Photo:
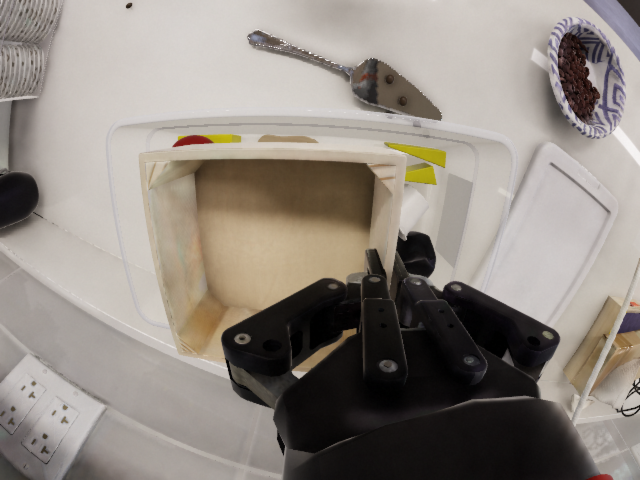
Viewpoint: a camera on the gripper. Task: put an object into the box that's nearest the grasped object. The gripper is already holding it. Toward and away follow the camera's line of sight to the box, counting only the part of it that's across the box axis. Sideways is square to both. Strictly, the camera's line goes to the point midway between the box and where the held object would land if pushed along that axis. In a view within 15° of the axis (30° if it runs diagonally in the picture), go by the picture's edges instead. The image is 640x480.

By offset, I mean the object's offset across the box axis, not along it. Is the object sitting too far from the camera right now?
No
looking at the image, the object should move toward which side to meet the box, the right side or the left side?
the right side
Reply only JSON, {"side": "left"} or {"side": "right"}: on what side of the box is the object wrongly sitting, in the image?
{"side": "left"}
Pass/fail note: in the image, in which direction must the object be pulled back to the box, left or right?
Right
